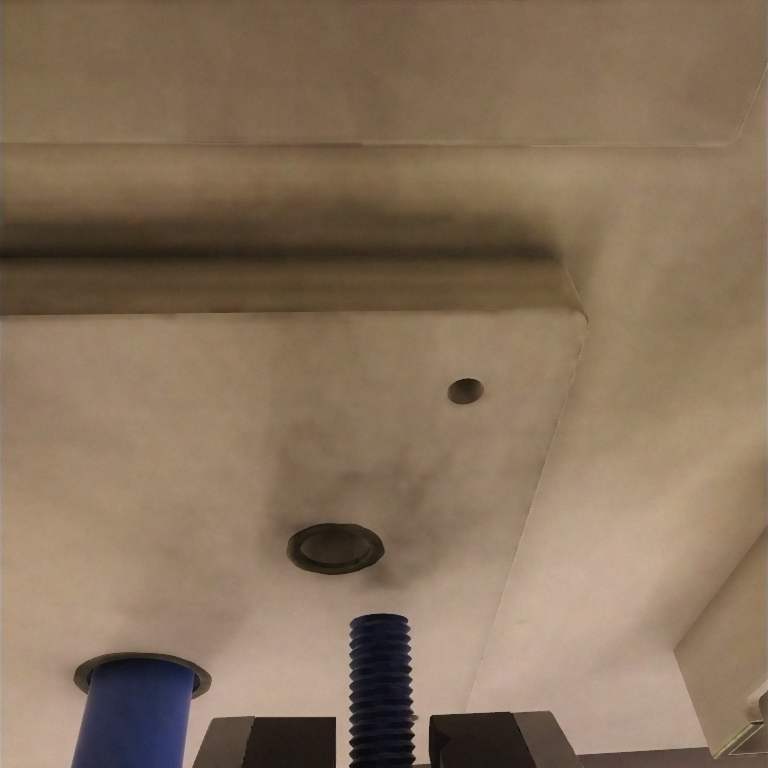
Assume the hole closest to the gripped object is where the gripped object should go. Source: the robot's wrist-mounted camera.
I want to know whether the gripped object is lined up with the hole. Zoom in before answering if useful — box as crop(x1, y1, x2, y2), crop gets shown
crop(170, 398, 540, 768)
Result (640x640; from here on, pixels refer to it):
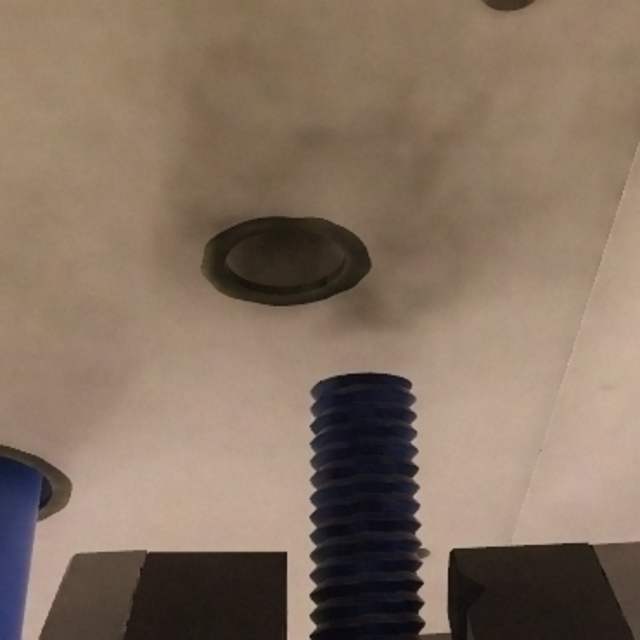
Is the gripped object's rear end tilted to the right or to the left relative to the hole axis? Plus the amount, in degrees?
2° left
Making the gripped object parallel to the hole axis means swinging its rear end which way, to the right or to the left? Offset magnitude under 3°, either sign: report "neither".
neither
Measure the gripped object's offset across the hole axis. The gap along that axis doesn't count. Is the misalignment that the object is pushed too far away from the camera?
Yes
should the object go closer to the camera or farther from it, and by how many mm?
closer to the camera, 10.2 mm
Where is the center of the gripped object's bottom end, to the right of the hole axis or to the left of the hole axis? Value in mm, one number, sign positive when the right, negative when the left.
5.5
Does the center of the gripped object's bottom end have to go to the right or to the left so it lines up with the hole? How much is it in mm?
5.5 mm left
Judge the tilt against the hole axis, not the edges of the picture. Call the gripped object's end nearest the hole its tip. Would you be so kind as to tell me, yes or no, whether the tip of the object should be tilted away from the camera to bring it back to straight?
Yes
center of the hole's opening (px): (285, 263)
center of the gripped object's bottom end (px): (363, 387)
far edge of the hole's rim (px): (288, 294)
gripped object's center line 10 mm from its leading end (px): (366, 526)
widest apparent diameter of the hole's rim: 119 px
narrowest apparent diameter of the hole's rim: 64 px
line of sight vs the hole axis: 58°
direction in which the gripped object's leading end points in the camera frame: [-0.03, -0.83, 0.56]
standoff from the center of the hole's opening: 5.1 mm
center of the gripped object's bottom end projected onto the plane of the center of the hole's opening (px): (359, 327)
